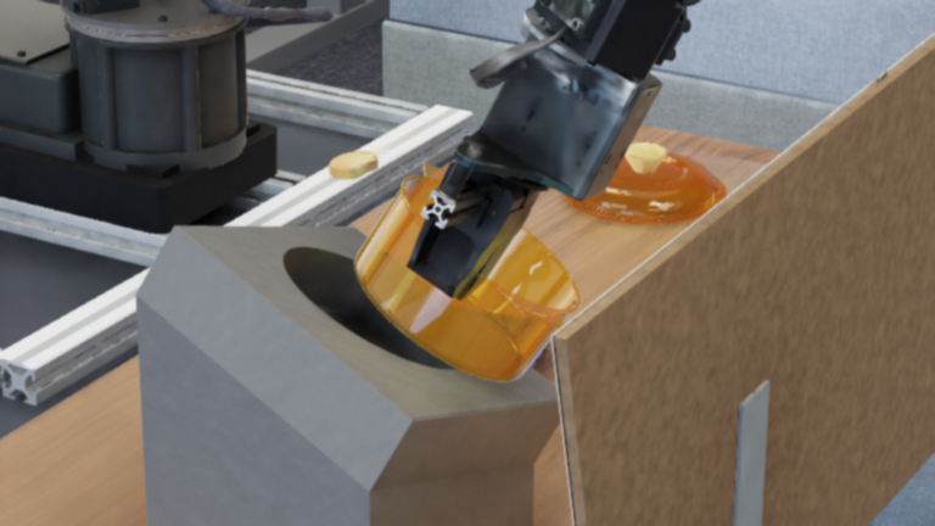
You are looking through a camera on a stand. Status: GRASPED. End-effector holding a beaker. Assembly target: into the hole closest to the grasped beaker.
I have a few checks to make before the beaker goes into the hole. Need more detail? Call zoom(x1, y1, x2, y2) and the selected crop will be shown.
zoom(260, 86, 700, 526)
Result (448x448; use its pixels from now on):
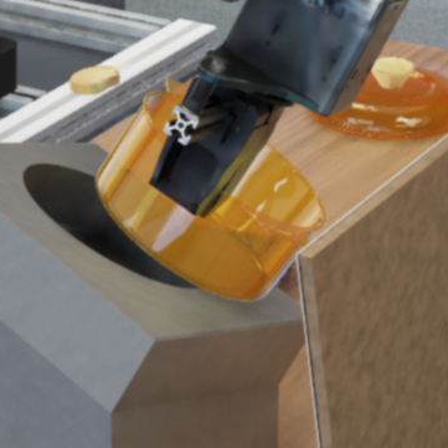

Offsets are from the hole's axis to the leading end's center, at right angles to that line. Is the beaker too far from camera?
Yes

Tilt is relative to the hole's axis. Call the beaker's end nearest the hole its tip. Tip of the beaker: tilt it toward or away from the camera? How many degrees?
Toward, 2°

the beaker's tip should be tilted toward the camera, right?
yes

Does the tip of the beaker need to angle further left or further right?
Further right

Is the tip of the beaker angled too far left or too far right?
Too far left

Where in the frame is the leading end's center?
x=180, y=236

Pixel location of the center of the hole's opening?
x=118, y=225

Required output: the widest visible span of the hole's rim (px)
217 px

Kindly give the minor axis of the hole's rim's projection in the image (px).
66 px

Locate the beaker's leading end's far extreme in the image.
x=196, y=207

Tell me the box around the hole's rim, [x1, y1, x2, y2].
[23, 163, 213, 288]

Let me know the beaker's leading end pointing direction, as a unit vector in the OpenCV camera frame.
[-0.56, 0.77, 0.31]

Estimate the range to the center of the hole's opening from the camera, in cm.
100.9 cm

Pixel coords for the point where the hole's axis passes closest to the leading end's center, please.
x=124, y=214

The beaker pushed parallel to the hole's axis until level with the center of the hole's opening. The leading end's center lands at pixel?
x=174, y=246
